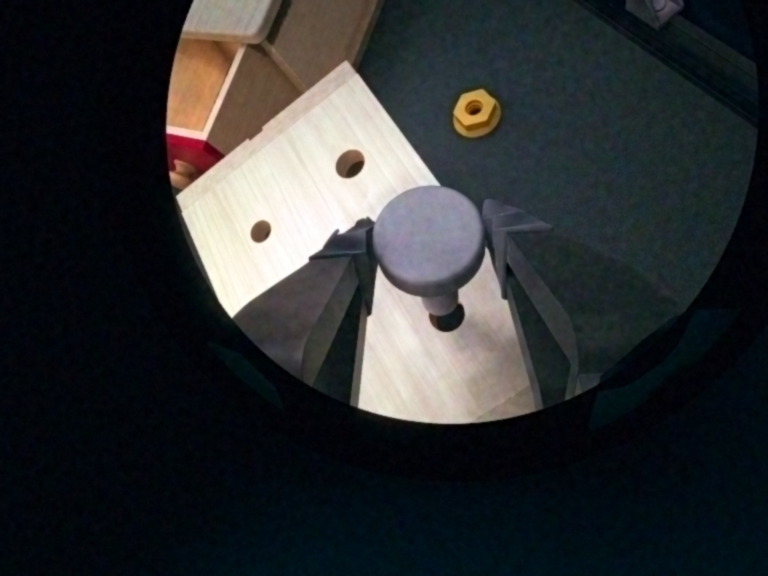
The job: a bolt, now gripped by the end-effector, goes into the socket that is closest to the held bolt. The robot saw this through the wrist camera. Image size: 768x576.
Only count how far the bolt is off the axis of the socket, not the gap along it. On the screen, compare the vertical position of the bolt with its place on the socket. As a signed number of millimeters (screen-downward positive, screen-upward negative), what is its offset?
-2.0 mm

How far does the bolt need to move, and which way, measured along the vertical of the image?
2.0 mm toward the bottom

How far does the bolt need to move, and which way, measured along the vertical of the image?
2.0 mm toward the bottom

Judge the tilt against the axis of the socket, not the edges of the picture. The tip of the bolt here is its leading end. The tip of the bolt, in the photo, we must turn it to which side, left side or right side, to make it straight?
right

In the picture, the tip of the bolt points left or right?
left

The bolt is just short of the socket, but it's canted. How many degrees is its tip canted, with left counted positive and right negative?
+11°

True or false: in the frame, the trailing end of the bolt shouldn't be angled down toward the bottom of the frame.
False

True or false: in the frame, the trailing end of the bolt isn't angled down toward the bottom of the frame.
True

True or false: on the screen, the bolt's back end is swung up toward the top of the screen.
True

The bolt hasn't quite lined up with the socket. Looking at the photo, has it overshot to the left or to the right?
It has overshot to the right.
